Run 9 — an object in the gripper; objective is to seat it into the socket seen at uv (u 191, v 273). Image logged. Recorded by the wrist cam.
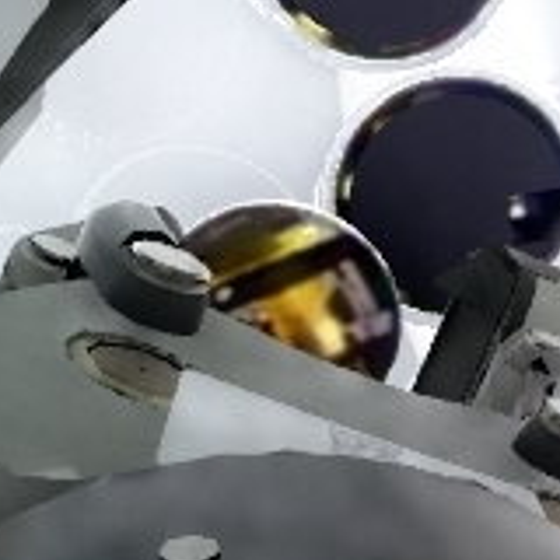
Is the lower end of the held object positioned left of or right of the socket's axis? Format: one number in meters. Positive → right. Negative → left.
0.0175

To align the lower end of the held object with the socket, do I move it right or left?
Left

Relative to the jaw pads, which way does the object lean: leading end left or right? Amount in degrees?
Unclear from this view: probably between 13° left and 24° right. A closer look or another angle would help.

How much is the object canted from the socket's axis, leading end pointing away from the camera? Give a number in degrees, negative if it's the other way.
-1

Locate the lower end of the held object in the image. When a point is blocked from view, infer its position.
(275, 319)

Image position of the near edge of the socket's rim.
(230, 154)

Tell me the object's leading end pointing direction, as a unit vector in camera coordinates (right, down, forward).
[0.11, -0.23, 0.97]

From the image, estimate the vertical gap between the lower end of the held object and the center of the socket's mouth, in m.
0.0093 m

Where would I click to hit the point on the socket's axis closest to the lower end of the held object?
(182, 290)

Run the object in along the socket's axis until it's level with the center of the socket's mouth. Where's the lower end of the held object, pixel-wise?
(279, 300)
